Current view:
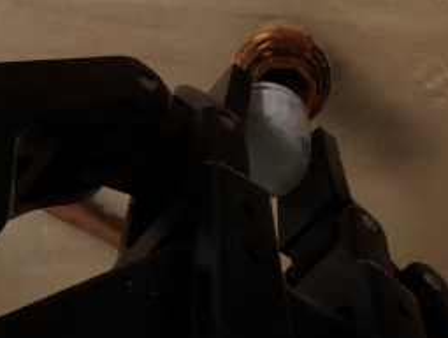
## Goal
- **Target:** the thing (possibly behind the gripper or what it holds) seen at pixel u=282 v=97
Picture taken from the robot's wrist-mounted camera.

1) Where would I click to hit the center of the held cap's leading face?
(263, 125)

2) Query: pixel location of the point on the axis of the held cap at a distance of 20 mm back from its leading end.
(261, 159)

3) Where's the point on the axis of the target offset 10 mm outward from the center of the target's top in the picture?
(282, 103)

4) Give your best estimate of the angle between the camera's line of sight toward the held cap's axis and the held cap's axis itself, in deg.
28 degrees

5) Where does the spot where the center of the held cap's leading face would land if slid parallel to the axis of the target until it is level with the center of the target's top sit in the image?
(263, 118)

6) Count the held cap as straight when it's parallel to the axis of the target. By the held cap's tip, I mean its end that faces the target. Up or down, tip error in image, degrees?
Up 14°

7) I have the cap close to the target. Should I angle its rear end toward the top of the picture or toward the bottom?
Top

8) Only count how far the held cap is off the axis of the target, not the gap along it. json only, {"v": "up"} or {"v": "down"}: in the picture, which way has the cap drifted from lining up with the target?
{"v": "down"}

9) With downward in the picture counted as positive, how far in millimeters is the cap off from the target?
+7.0 mm
